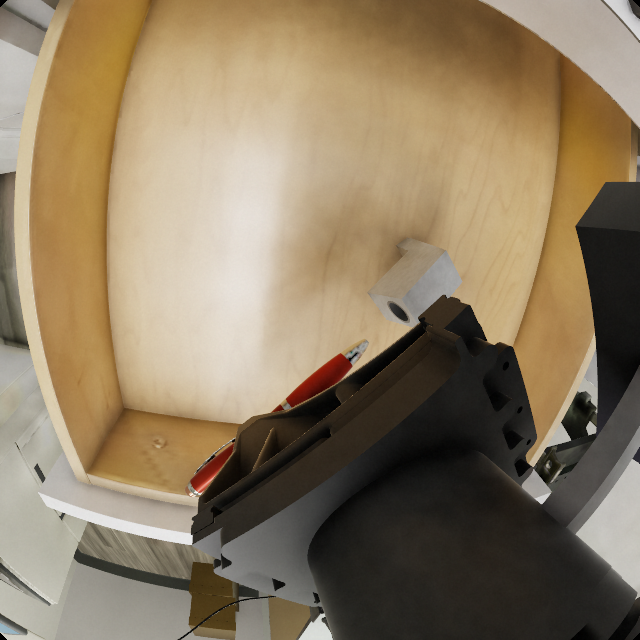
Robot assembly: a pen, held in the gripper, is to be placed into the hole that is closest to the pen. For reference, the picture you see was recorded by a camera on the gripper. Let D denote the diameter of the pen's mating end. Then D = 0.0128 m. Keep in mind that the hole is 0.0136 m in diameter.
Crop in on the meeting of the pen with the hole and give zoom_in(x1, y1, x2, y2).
zoom_in(290, 280, 430, 420)
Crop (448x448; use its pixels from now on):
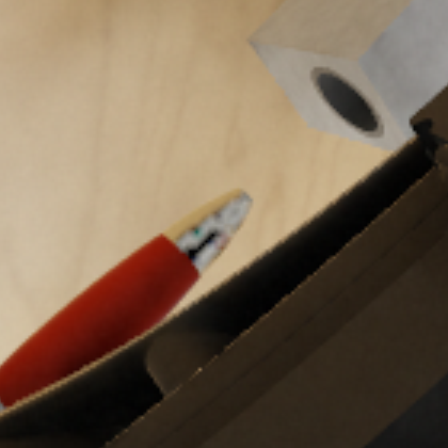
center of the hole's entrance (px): x=347, y=103
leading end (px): x=246, y=195
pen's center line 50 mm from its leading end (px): x=22, y=393
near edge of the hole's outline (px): x=357, y=92
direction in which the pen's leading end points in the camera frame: [0.75, -0.65, 0.14]
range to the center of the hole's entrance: 17.1 cm
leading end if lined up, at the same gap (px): x=256, y=198
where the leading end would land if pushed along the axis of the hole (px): x=335, y=101
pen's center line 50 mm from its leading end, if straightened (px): x=35, y=407
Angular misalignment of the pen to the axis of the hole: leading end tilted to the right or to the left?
right
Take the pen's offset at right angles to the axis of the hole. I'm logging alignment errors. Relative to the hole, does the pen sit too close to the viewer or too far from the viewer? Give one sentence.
It sits too far from the viewer.
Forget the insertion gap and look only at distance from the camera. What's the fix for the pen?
Move it toward the camera.
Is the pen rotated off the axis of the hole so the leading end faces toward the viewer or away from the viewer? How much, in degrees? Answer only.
toward, 1 degree
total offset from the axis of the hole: 3.8 mm
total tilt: 4 degrees
